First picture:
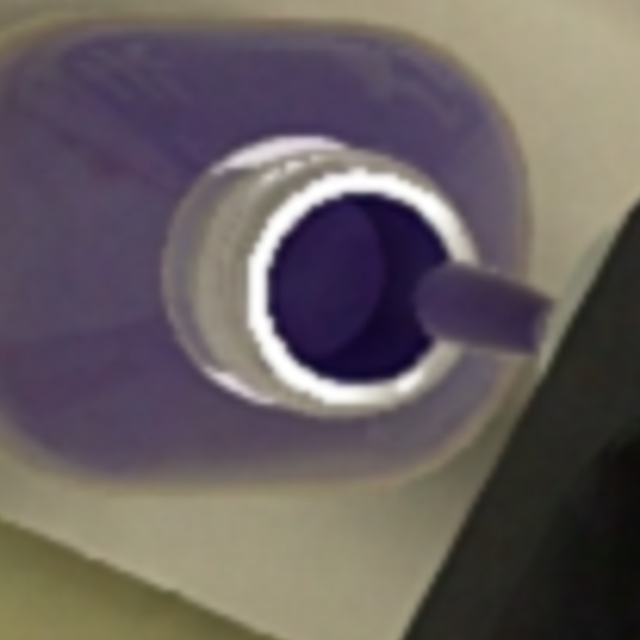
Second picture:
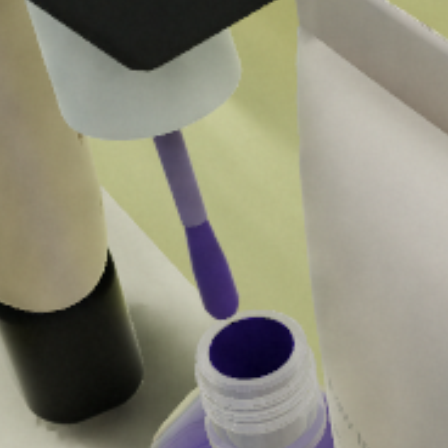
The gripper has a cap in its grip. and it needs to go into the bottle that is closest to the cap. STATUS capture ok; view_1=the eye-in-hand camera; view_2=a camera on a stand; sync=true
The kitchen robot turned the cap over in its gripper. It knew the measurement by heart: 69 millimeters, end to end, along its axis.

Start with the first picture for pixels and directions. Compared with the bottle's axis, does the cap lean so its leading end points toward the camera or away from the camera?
toward
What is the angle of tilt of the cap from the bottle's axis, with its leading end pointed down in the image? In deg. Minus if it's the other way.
0
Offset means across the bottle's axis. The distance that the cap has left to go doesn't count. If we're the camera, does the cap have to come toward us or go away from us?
toward us
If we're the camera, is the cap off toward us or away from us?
away from us
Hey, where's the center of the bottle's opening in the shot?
[361, 288]
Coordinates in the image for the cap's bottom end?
[442, 299]
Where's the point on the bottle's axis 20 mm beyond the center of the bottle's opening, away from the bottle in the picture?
[482, 321]
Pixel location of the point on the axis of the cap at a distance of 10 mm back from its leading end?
[535, 325]
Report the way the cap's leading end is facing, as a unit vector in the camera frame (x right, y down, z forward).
[-0.50, -0.07, 0.87]
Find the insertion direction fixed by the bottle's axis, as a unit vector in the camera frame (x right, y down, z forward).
[-0.36, -0.02, 0.93]
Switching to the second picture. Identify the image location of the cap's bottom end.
[224, 311]
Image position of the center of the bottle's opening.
[251, 346]
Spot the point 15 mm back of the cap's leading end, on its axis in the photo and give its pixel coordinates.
[188, 198]
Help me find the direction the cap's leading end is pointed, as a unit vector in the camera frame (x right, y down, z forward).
[0.14, 0.78, 0.61]
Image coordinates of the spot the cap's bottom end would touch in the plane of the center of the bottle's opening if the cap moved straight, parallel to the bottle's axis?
[230, 337]
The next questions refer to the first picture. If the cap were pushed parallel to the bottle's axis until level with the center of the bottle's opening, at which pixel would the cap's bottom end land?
[419, 292]
